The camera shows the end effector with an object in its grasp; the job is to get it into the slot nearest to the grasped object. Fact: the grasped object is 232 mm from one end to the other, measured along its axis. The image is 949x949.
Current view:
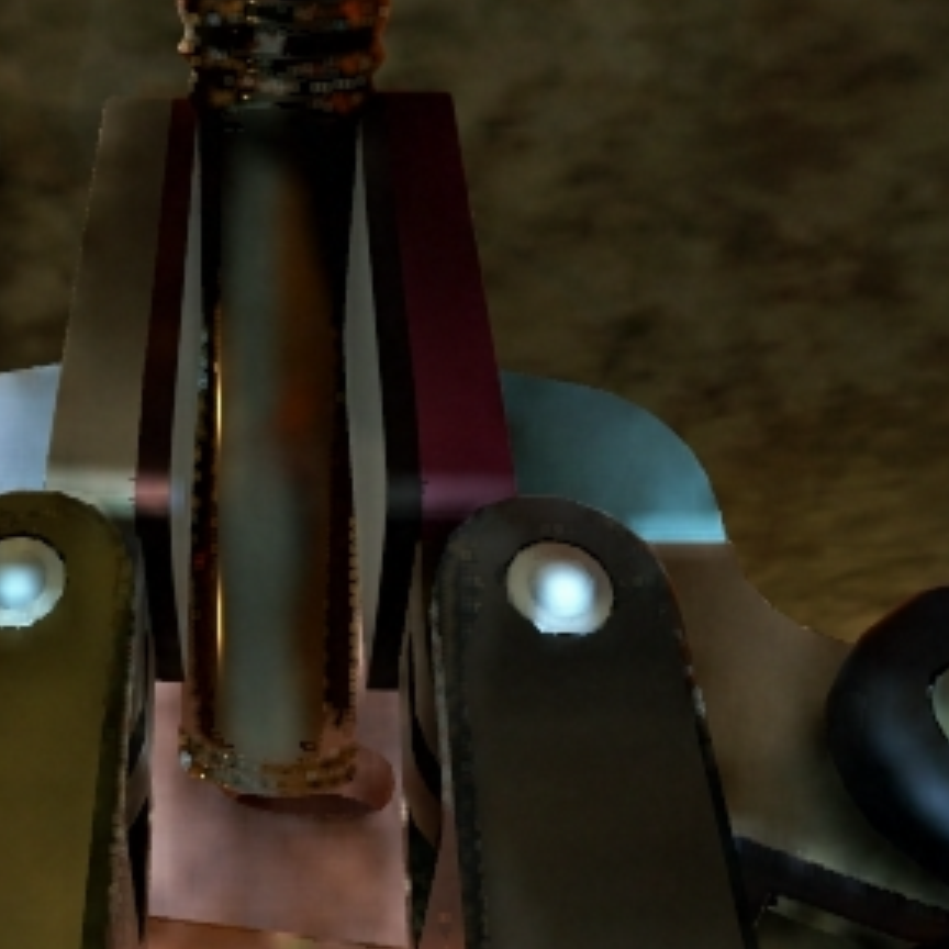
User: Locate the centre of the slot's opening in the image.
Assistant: (304, 775)

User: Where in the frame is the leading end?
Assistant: (267, 766)

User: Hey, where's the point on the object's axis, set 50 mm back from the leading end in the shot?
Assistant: (271, 496)

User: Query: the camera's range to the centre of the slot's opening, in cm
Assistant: 18.2 cm

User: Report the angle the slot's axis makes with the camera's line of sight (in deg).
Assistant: 17 deg

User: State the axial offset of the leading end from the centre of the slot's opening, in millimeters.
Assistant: 10.7 mm

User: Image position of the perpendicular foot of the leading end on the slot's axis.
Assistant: (305, 746)

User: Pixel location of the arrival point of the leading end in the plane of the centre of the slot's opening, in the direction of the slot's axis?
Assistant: (268, 794)

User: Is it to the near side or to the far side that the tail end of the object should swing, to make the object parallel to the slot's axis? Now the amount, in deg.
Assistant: near side, 11 deg

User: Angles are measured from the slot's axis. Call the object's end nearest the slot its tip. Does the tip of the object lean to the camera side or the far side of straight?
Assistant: It leans to the camera side, by 11°.

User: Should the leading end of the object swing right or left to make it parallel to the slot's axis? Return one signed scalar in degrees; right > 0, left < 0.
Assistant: 1

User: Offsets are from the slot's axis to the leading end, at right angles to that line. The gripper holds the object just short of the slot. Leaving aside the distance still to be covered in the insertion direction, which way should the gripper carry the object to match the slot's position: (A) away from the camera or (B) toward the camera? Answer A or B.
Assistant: A
